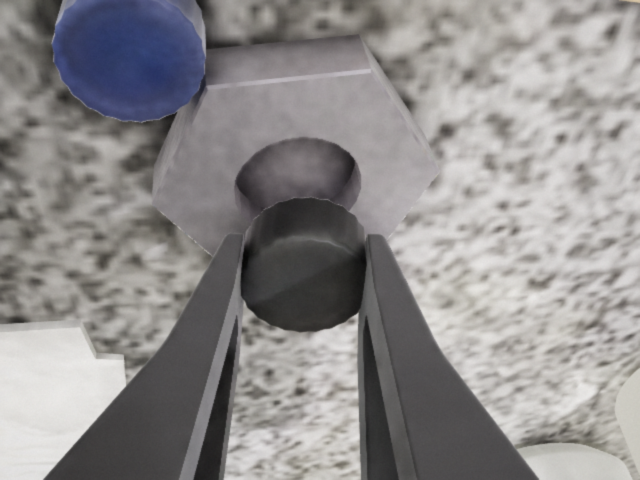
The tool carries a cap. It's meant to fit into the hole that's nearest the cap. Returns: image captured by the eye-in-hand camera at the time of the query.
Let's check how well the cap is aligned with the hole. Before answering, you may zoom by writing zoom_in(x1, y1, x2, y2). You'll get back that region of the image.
zoom_in(120, 80, 420, 380)
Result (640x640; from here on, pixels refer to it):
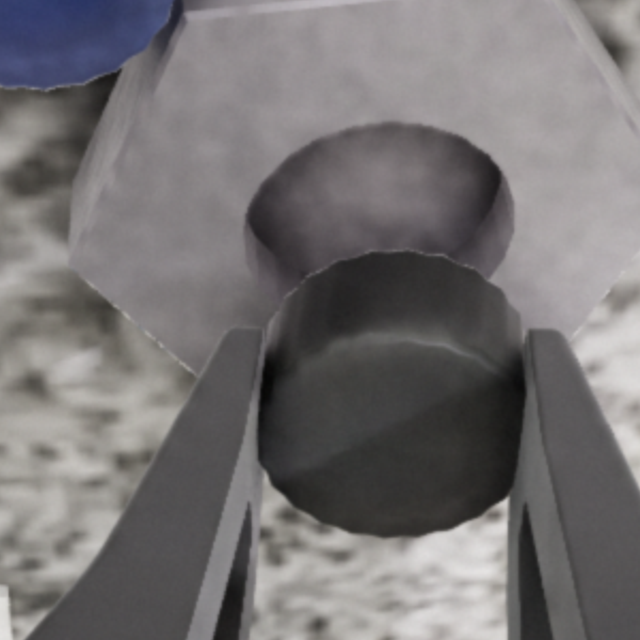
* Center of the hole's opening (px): [380, 233]
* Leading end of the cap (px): [396, 352]
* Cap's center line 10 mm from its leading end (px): [394, 422]
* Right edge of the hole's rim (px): [516, 210]
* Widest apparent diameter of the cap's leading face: 265 px
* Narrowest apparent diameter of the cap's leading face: 203 px
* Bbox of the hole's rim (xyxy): [242, 121, 514, 332]
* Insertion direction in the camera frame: [-0.13, -0.69, 0.71]
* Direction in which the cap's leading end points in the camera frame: [0.00, -0.62, 0.78]
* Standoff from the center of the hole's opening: 12 mm
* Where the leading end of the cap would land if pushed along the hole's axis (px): [382, 269]
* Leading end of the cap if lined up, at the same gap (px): [394, 316]
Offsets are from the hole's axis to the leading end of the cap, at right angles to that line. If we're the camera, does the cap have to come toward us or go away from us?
toward us
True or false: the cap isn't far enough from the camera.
False
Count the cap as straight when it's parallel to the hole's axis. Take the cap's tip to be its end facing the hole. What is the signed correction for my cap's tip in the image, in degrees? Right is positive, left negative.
-7°
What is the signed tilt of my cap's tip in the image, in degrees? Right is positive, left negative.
7°
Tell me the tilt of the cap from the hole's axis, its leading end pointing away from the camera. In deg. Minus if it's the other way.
7
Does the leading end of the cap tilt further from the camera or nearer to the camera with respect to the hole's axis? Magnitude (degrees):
Further, 7°
